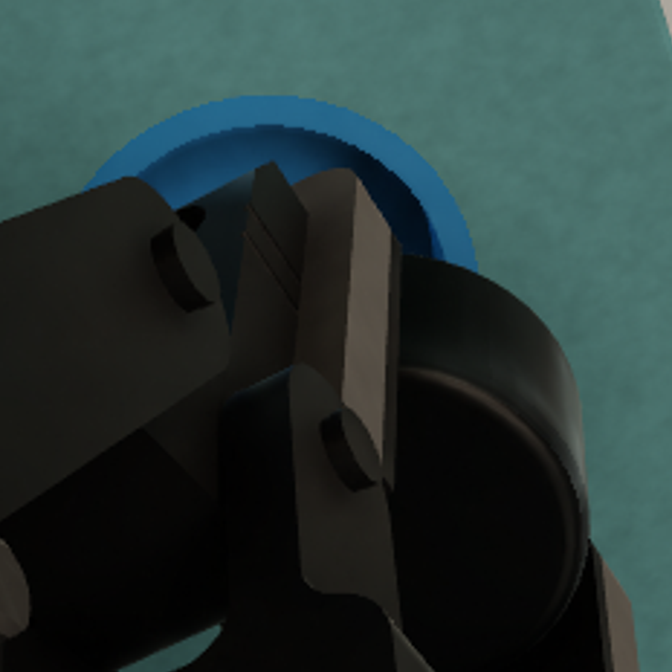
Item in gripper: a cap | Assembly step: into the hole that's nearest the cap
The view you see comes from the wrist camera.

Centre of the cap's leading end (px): [384, 422]
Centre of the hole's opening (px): [263, 307]
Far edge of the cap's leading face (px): [438, 578]
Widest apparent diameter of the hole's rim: 376 px
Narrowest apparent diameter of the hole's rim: 354 px
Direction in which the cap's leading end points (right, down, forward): [0.05, -0.43, 0.90]
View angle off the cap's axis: 32°
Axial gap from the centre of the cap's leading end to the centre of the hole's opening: 30.8 mm
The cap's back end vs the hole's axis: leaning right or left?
Left
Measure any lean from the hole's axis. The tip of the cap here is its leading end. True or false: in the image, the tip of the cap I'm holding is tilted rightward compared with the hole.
True
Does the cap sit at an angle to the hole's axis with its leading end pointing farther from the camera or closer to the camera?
Closer
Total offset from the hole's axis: 6.9 mm
